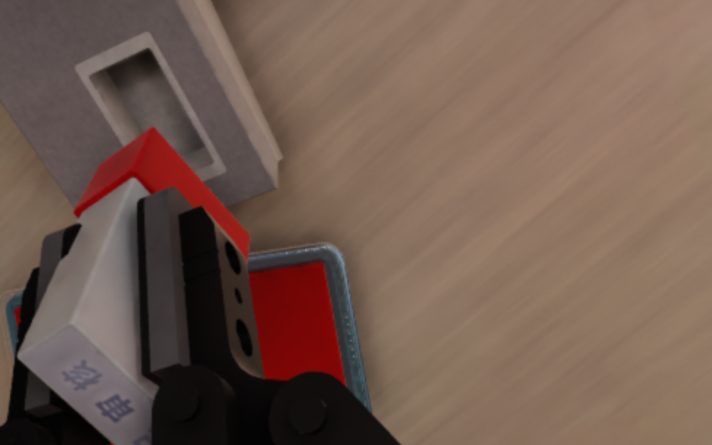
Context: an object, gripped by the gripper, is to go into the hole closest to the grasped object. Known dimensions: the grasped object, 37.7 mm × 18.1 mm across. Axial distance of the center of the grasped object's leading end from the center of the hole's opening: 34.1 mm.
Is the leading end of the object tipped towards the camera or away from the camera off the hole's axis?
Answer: away
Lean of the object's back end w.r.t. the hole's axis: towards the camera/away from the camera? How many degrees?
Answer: towards, 1.6°
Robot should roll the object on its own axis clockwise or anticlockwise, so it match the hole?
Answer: clockwise
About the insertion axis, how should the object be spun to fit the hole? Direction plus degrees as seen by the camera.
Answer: CW 12.2°
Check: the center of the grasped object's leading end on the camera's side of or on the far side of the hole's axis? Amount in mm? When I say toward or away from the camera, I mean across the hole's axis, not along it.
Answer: far side, 1.7 mm
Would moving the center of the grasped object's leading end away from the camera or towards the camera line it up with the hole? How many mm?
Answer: towards, 1.7 mm
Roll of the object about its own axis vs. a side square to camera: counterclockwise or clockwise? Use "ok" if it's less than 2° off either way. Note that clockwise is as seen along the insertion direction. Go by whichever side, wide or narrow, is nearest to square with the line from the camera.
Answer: clockwise
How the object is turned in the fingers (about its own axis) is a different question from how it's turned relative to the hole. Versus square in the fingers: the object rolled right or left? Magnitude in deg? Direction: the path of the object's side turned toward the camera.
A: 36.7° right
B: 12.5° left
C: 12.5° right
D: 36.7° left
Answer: B
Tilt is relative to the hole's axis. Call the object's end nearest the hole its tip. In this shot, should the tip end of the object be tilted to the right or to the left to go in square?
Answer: It should be tilted to the left.
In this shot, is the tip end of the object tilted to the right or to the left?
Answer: It's tilted to the right.
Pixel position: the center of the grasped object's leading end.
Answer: (175, 201)
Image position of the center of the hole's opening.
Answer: (152, 120)
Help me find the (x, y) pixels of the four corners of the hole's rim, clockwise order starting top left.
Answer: (87, 76), (149, 46), (215, 163), (156, 186)
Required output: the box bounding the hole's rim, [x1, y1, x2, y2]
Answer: [87, 46, 215, 186]
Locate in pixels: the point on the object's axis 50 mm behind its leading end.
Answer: (133, 341)
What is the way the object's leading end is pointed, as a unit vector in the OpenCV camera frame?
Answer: [0.10, -0.45, 0.89]
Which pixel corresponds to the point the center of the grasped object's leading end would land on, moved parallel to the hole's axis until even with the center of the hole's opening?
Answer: (191, 138)
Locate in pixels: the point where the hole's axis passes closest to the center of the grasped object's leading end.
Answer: (130, 181)
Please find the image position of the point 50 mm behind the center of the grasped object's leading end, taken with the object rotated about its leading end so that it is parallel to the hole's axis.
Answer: (139, 350)
